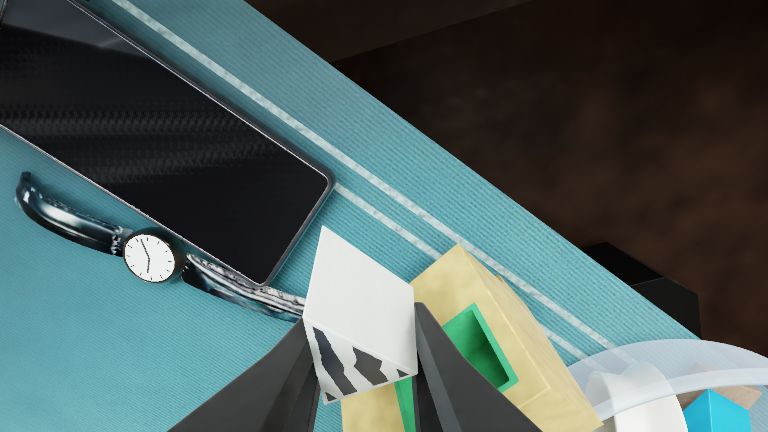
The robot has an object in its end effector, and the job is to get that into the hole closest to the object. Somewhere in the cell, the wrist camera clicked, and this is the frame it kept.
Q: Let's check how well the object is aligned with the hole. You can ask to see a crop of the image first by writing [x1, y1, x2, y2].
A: [230, 62, 600, 432]
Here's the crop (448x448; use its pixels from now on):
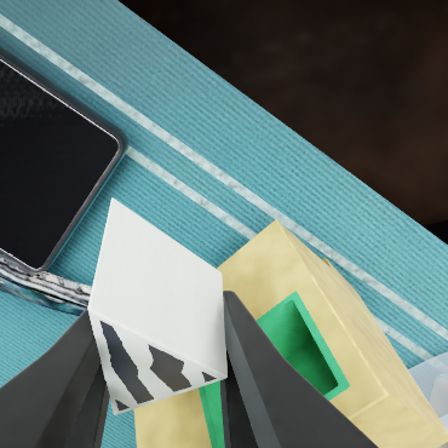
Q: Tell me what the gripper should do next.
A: Turn the object 16 degrees counterclockwise, as seen from its back end. Move the object 3.7 mm up in the image and 8.2 mm toward the camera. Then slide it straight in.
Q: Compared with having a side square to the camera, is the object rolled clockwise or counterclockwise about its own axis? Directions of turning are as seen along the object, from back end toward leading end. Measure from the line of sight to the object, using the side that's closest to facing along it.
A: counterclockwise
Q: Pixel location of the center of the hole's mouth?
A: (259, 375)
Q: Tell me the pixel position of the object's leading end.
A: (169, 343)
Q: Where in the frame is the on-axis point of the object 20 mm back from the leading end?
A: (114, 316)
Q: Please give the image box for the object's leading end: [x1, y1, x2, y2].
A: [114, 272, 229, 416]
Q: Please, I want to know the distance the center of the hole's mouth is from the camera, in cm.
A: 13.7 cm
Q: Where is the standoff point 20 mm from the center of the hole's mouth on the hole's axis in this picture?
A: (217, 353)
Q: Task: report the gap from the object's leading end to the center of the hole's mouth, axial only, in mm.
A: 30.5
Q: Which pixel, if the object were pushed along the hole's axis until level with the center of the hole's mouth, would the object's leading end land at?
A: (236, 377)
